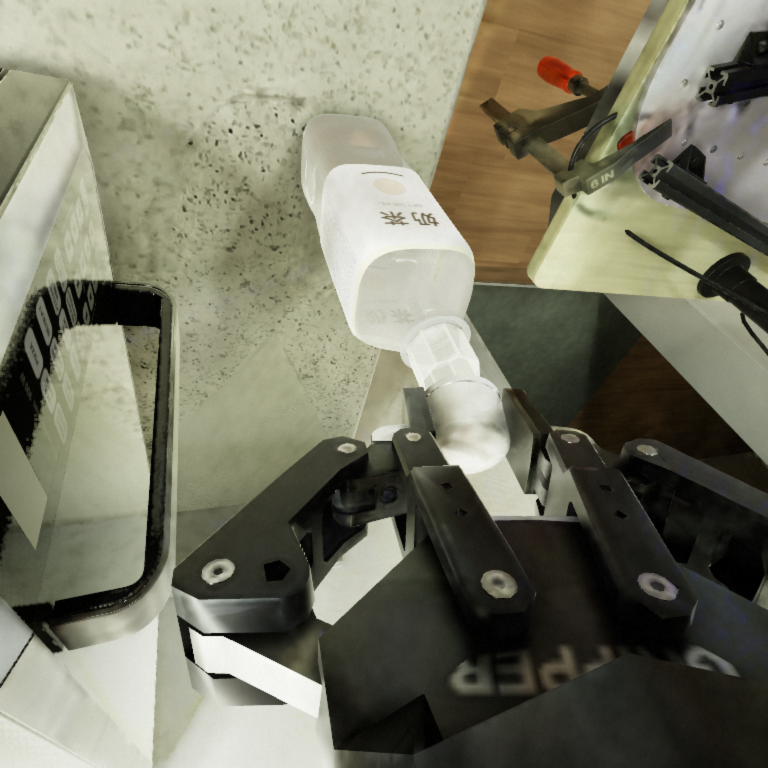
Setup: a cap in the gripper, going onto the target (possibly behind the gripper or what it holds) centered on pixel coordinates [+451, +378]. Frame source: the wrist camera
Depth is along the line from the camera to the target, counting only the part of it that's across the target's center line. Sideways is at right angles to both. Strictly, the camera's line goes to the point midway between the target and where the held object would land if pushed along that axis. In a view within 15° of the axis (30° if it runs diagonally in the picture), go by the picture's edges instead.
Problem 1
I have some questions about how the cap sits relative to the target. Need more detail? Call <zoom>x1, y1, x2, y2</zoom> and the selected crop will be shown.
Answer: <zoom>350, 310, 520, 480</zoom>
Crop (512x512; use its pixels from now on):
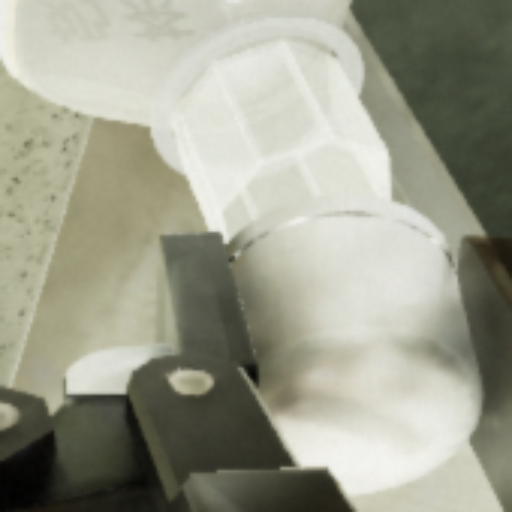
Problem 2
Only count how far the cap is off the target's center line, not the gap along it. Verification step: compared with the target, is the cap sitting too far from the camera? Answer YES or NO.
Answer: NO
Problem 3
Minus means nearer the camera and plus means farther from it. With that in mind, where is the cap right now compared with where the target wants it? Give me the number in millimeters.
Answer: -2.4 mm
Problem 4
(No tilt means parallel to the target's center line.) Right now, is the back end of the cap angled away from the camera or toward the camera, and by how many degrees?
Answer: Toward the camera, 9 degrees
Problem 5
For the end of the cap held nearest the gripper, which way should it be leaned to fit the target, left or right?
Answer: right
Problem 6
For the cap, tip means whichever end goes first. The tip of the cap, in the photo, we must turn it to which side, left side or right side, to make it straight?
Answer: left
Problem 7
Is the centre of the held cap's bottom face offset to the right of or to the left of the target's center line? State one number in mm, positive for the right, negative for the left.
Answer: -1.3
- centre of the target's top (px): [304, 206]
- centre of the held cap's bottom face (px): [330, 281]
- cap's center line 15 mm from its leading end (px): [344, 375]
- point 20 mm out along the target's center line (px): [361, 322]
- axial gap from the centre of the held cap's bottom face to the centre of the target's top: 13.9 mm
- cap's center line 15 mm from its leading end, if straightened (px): [376, 376]
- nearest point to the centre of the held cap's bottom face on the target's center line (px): [343, 286]
